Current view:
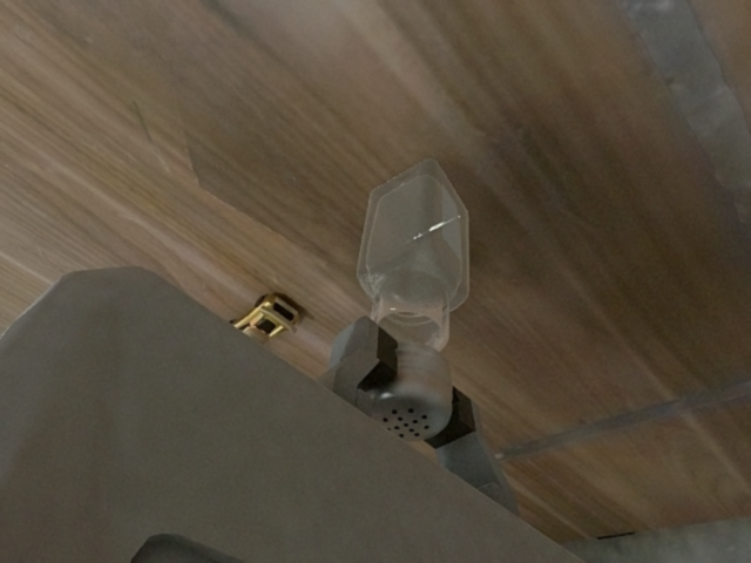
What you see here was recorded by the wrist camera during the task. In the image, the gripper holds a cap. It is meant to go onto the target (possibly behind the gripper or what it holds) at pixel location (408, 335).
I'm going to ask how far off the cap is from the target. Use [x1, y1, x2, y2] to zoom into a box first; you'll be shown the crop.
[290, 240, 490, 440]
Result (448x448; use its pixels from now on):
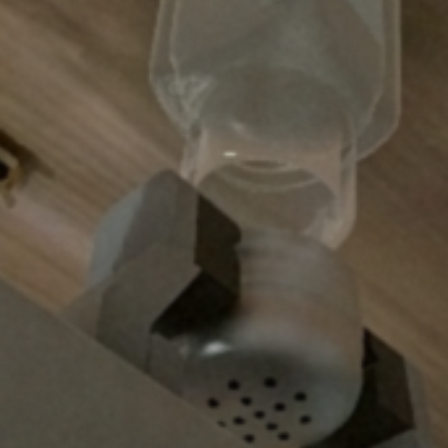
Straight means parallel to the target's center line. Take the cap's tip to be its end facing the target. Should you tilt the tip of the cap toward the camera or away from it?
toward
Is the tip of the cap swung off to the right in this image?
No.
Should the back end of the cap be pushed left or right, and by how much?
Left, 3°
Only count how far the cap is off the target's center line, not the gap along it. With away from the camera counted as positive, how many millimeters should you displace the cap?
-11 mm
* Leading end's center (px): [260, 297]
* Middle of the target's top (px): [264, 212]
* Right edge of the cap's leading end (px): [359, 303]
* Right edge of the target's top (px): [356, 221]
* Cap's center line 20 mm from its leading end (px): [259, 400]
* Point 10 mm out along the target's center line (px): [260, 260]
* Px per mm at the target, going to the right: 6.0
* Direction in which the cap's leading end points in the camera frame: [0.07, -0.60, 0.80]
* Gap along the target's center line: 9 mm
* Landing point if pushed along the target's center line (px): [264, 254]
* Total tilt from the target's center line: 6°
